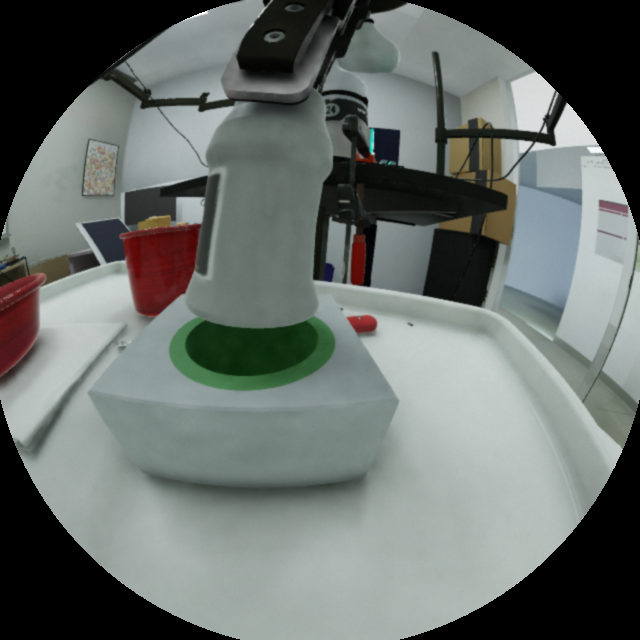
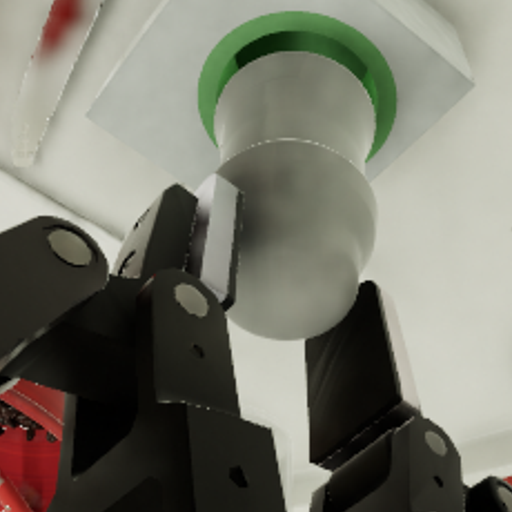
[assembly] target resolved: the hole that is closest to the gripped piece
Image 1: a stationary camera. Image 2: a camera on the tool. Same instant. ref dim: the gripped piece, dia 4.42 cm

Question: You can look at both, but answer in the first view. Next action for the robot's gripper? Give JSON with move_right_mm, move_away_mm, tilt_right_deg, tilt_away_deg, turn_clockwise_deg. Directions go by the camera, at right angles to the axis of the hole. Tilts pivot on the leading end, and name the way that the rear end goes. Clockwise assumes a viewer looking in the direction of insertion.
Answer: {"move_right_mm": -0.7, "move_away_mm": -0.2, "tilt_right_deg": -5, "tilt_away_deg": -1, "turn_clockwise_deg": 0}

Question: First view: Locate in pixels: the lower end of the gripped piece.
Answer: (251, 300)

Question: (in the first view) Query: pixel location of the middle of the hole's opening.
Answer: (251, 334)

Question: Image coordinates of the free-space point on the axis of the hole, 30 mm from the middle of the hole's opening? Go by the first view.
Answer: (249, 247)

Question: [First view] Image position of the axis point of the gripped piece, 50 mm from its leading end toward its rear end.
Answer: (271, 148)

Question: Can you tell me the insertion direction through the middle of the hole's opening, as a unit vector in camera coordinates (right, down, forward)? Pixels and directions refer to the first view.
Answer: [-0.08, 0.91, 0.40]

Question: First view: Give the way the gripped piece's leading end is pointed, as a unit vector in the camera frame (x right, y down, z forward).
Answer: [-0.15, 0.92, 0.36]

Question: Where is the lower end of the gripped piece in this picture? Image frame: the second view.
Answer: (294, 124)

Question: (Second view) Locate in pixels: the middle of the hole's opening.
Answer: (296, 104)

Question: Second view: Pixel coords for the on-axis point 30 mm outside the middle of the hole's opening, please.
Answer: (289, 163)

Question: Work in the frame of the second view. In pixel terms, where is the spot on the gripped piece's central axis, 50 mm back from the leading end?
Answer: (288, 232)

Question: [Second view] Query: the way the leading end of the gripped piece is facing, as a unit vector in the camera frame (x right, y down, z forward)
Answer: [0.09, -0.44, 0.89]

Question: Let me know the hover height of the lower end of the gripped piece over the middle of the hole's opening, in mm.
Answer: 12.2 mm

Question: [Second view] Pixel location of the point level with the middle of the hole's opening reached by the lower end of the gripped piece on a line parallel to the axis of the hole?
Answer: (297, 102)

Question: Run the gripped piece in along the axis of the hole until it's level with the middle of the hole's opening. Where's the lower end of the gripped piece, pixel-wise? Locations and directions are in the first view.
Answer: (253, 333)

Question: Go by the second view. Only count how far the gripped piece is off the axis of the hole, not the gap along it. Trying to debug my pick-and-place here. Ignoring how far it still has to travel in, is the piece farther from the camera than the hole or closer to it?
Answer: Closer

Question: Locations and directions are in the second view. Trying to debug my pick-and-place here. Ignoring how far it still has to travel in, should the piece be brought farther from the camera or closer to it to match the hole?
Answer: Farther
